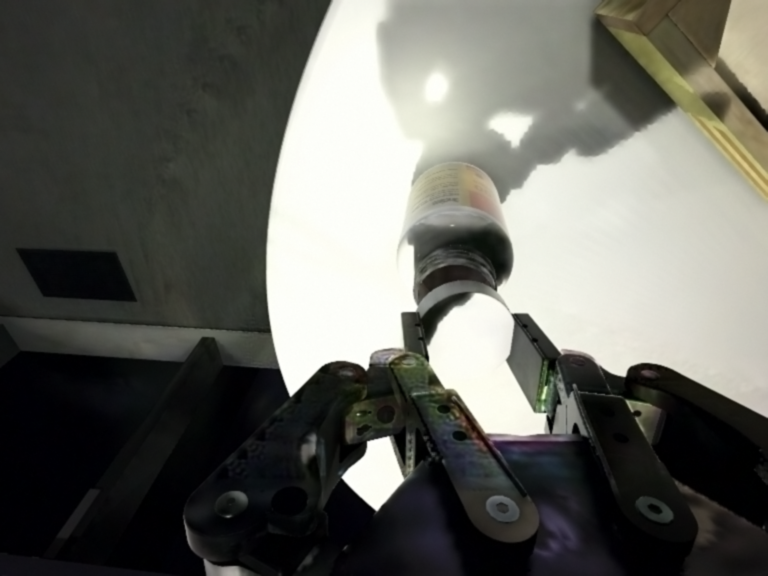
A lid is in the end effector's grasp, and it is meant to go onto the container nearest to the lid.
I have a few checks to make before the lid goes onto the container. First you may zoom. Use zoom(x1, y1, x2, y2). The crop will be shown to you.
zoom(380, 230, 580, 430)
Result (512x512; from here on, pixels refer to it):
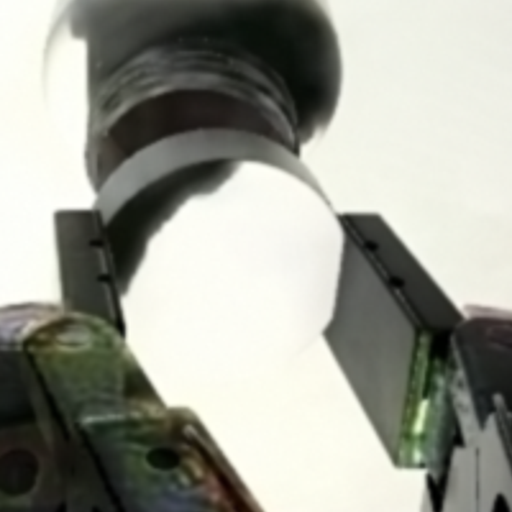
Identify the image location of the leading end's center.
(206, 242)
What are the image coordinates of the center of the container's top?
(190, 169)
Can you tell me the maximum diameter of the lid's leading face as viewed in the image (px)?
249 px
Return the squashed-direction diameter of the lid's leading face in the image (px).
215 px
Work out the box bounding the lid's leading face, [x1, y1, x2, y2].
[84, 128, 330, 347]
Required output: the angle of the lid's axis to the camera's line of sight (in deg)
30 degrees
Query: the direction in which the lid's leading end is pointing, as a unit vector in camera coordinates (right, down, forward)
[-0.01, -0.39, 0.92]
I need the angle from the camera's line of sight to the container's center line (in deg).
37 degrees
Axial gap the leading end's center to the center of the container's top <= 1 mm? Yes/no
No
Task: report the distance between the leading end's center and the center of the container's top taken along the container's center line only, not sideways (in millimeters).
14.2 mm
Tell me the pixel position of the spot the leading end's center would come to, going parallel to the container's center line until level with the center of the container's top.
(204, 188)
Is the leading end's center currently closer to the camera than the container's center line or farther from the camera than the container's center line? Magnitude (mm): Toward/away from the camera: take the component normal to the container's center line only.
Farther, 4.3 mm
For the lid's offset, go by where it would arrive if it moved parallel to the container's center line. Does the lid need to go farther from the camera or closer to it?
Closer to the camera, by 4.3 mm.
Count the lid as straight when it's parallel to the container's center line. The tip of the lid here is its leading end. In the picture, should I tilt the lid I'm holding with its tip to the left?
No
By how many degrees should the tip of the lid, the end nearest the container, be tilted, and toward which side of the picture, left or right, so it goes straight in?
9° to the right
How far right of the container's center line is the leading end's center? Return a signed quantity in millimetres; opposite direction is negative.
2.2
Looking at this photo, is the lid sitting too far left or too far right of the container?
It's sitting too far right.
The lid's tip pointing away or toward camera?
away
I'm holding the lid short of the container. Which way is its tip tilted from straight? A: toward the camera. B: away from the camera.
B
